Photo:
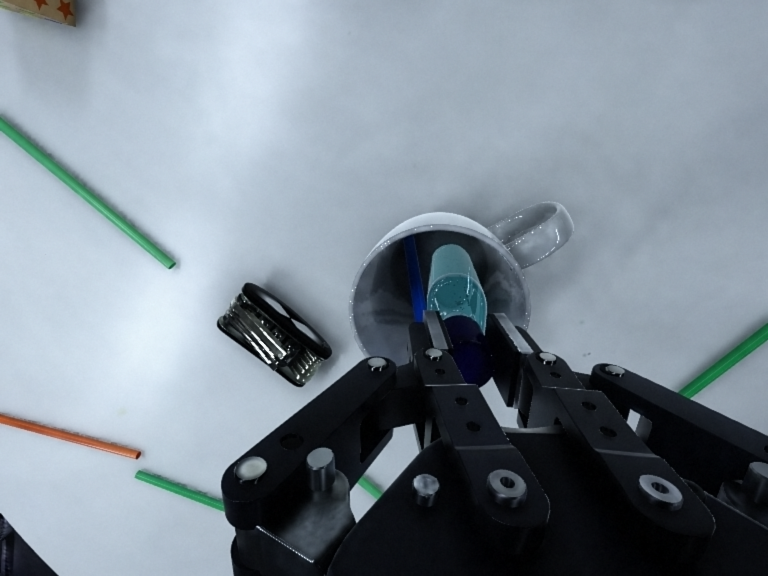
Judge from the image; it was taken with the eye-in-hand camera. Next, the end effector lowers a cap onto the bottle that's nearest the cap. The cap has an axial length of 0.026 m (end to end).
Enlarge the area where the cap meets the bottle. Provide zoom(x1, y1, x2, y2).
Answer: zoom(400, 270, 520, 390)
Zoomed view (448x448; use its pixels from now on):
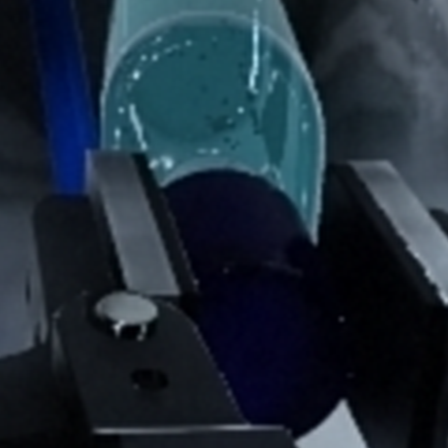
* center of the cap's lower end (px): (216, 250)
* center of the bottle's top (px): (213, 208)
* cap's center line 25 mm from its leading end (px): (245, 357)
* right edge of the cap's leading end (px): (308, 240)
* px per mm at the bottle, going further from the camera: 6.7
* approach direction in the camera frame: [0.14, -0.31, 0.94]
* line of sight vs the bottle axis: 24.0 deg
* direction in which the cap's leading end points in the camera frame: [0.06, -0.34, 0.94]
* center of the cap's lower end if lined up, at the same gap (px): (219, 271)
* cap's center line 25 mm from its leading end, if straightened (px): (226, 351)
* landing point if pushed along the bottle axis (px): (210, 188)
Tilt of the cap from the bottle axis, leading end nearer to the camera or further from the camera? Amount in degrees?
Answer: nearer, 1.9 deg
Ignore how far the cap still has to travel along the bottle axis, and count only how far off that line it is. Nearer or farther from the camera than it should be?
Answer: nearer
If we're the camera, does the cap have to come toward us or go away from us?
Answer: away from us
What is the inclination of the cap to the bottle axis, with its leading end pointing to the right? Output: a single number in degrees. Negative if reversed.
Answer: -4.4
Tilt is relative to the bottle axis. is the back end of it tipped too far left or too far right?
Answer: right
